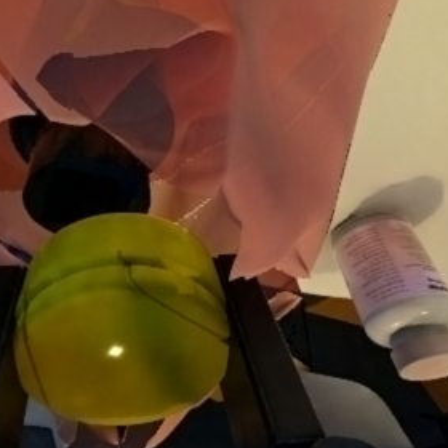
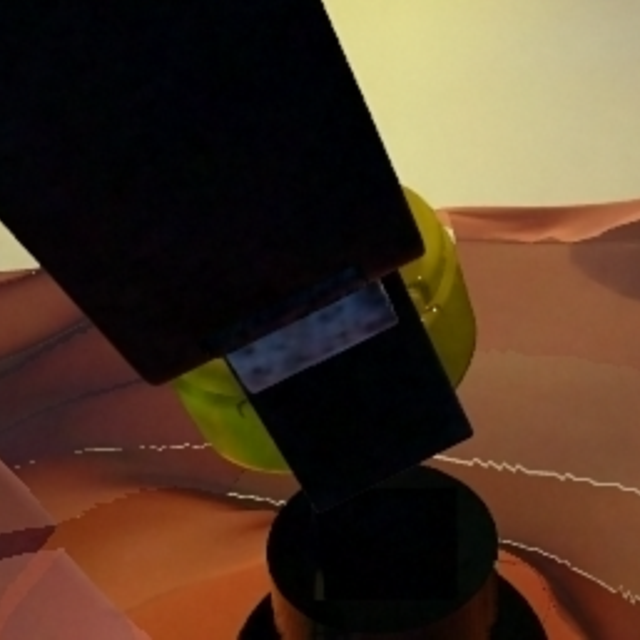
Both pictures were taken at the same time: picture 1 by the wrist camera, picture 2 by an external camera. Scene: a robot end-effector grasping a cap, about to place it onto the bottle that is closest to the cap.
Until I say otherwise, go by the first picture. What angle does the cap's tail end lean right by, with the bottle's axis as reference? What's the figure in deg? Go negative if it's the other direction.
0

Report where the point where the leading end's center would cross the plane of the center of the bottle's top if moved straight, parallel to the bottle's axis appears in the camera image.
(122, 193)

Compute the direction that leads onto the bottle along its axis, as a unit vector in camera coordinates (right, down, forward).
[-0.05, -0.69, 0.72]

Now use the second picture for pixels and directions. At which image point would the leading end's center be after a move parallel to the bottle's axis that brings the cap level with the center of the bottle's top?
(345, 501)

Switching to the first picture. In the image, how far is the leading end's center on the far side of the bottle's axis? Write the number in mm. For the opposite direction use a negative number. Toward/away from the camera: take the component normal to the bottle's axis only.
-3.7

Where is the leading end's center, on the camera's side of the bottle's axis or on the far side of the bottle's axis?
Camera's side

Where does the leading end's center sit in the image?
(123, 290)

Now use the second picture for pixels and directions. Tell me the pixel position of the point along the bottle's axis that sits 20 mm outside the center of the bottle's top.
(375, 435)

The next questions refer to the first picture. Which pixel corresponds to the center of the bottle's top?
(87, 202)

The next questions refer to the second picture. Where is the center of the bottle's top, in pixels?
(382, 541)

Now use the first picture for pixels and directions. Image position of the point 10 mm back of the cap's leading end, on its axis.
(123, 330)

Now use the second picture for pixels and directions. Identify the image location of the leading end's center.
(333, 359)

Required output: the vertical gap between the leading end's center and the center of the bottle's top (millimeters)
26.5

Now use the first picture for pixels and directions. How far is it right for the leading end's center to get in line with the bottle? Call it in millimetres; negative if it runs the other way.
-8.9

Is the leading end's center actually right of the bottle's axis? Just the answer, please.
Yes

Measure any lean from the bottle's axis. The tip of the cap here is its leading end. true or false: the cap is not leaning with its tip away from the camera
false

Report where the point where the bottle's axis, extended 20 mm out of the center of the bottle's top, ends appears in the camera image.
(82, 271)
